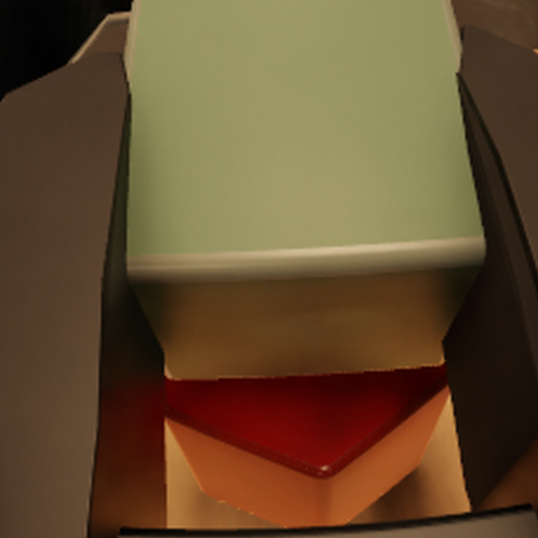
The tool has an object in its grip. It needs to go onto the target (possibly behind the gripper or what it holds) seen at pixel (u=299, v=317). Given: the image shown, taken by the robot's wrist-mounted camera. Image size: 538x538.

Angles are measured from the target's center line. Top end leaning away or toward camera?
toward

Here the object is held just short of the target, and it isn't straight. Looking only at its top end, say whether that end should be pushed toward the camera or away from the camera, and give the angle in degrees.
Away from the camera, 9°

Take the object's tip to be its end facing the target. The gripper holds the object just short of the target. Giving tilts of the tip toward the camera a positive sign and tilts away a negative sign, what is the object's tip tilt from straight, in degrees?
-9°
